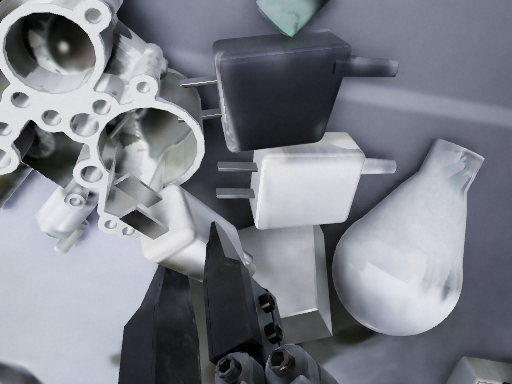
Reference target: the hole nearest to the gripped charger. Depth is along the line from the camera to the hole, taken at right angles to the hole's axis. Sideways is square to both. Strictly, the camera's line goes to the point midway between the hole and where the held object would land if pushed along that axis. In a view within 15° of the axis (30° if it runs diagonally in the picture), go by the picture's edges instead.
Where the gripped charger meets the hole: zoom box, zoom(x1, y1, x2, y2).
zoom(200, 210, 300, 310)
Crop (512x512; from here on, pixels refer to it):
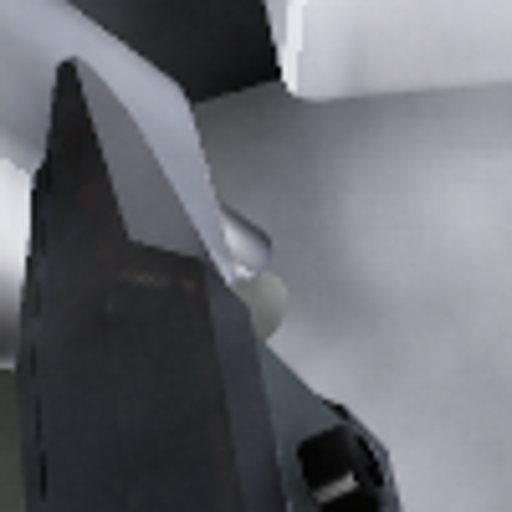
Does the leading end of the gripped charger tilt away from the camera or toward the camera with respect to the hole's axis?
Away
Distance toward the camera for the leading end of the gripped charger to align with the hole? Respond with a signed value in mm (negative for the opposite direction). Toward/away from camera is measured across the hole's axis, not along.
3
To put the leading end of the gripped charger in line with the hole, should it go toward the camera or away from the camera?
Toward
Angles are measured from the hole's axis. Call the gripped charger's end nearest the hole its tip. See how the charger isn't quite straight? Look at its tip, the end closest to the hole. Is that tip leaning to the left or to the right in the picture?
Right
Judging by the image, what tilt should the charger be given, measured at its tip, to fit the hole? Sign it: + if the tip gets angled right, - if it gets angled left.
-13°
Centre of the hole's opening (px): (231, 317)
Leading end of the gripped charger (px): (250, 254)
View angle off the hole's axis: 50°
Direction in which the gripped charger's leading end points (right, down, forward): [0.43, 0.42, 0.80]
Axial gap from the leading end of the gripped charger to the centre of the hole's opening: 2 mm
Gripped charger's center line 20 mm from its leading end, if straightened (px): (147, 88)
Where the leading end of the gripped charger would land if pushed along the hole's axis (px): (262, 272)
